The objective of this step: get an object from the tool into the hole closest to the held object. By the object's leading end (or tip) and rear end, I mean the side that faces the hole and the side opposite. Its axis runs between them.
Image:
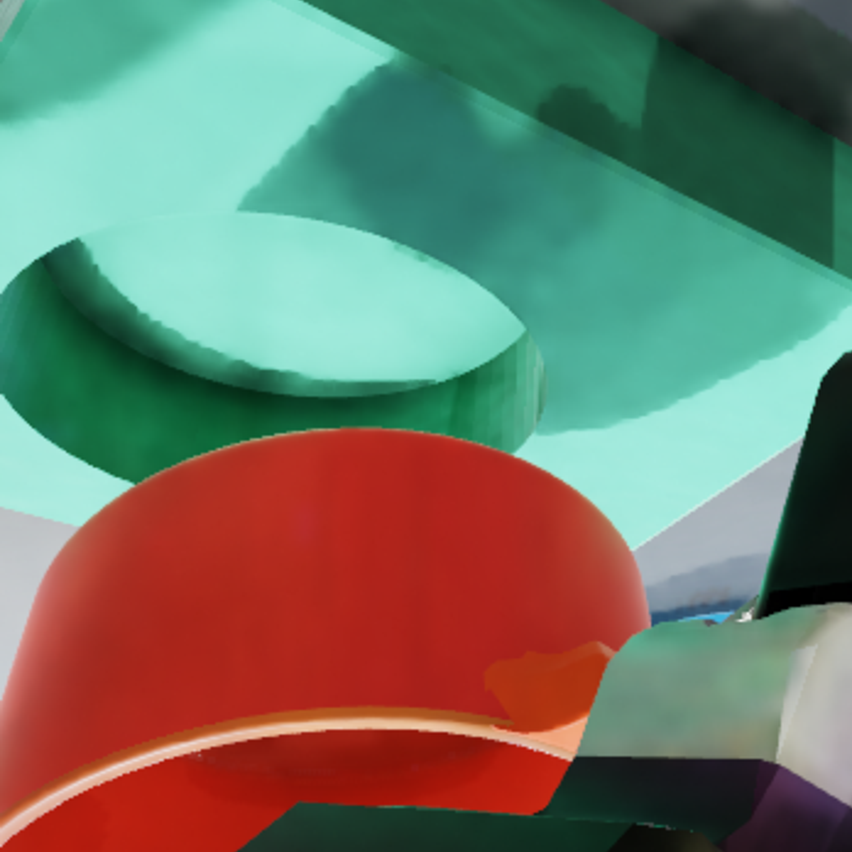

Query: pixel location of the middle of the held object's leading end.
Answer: [357, 611]

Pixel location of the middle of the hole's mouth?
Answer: [281, 385]

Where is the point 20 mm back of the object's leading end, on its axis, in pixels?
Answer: [347, 788]

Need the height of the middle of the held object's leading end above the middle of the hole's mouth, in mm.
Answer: 33.4 mm

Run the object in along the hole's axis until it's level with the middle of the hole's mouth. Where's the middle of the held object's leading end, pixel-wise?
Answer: [388, 354]

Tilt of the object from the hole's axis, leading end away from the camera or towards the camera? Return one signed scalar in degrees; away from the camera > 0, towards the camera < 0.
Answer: 12

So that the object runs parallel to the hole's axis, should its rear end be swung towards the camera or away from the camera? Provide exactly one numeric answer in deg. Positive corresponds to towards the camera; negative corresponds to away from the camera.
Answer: -12

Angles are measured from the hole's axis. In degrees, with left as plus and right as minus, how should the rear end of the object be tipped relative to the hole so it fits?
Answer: +2°

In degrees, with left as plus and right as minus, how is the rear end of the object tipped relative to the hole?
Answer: -2°

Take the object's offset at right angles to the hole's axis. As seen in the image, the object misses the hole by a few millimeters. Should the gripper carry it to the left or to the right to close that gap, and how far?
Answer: To the left, 11.9 mm

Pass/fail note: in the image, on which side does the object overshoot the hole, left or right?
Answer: Right

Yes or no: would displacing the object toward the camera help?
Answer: No

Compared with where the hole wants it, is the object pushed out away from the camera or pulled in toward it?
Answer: Pulled in

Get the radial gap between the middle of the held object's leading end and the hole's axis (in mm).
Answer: 15.0 mm
